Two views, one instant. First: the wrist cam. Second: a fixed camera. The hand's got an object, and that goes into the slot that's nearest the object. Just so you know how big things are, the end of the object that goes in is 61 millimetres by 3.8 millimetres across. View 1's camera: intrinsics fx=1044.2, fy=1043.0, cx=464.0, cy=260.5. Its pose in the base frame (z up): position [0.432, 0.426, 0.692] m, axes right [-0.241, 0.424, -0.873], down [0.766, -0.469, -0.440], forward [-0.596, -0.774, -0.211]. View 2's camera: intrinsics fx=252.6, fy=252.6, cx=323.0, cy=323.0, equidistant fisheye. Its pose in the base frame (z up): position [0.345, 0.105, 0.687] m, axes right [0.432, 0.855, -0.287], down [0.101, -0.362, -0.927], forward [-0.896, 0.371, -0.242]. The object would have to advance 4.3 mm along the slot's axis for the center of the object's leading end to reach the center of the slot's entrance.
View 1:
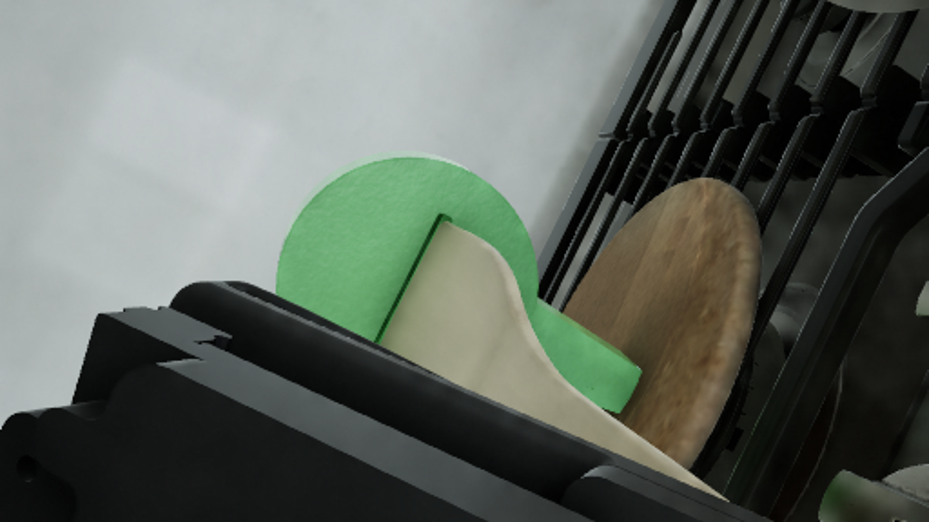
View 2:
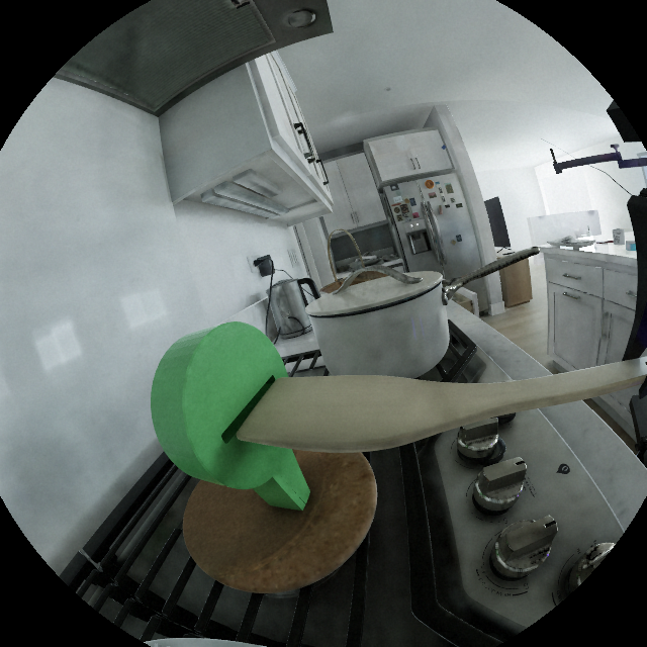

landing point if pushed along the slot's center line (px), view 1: [408, 288]
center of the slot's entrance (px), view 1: [409, 288]
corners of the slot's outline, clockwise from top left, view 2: [273, 374], [276, 381], [226, 445], [220, 435]
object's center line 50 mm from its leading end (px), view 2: [343, 408]
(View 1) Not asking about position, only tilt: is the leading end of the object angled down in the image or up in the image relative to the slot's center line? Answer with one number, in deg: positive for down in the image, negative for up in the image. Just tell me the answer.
-2
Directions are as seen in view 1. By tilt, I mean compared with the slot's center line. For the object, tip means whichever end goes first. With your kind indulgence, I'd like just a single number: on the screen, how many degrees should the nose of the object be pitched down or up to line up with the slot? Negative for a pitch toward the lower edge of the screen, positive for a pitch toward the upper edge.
-2°
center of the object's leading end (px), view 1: [409, 290]
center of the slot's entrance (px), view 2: [252, 405]
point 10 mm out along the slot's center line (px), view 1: [412, 294]
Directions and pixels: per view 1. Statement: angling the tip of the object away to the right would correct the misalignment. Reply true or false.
true
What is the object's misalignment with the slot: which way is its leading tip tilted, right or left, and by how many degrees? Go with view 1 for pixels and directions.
Left, 10 degrees
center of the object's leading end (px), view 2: [257, 404]
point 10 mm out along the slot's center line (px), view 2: [265, 404]
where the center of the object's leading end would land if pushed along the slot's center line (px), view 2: [251, 404]
